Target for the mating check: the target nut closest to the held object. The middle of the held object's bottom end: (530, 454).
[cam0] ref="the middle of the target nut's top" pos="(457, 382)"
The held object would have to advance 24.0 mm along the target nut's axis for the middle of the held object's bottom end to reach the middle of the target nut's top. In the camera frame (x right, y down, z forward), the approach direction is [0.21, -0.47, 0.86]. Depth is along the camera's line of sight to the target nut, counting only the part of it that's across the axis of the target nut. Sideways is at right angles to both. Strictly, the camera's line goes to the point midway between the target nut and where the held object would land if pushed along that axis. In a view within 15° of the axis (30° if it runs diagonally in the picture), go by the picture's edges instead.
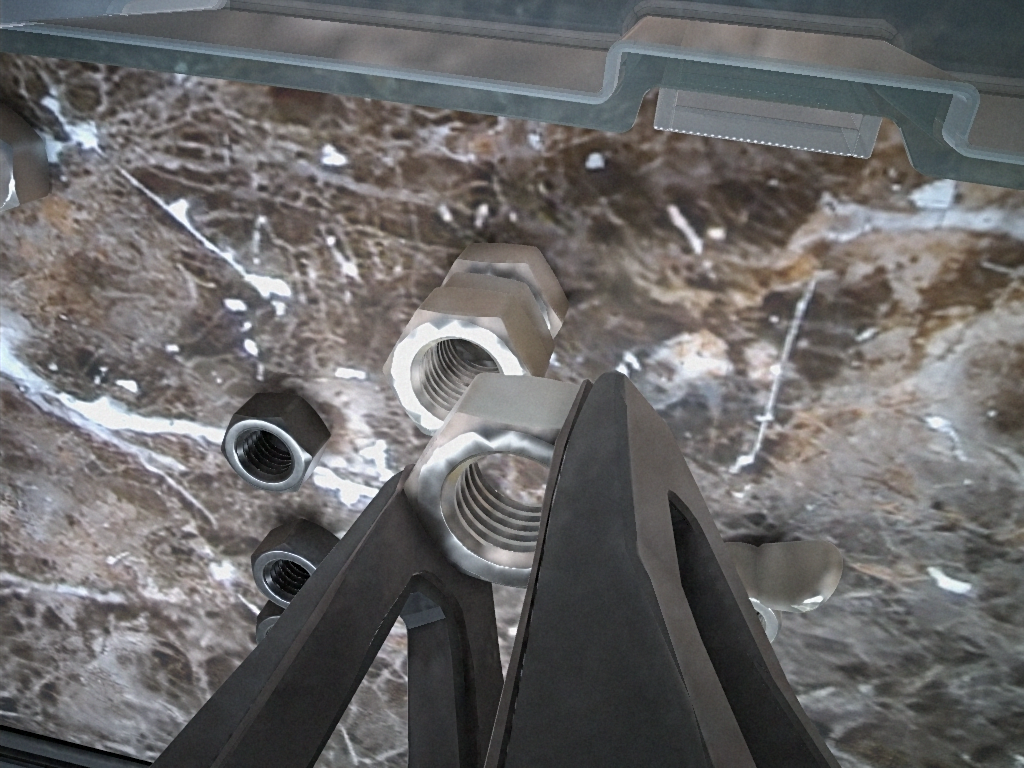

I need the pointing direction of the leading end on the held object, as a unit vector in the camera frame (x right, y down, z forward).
[0.22, -0.46, 0.86]
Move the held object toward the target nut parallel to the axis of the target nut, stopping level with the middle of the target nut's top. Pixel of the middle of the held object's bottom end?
(559, 371)
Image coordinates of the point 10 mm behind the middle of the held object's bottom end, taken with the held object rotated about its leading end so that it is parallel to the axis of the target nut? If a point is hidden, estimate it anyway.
(514, 500)
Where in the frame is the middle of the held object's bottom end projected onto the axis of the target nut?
(409, 463)
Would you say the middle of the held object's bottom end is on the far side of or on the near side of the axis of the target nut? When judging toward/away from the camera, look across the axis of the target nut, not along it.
Near side
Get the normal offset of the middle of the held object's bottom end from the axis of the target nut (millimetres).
17.3
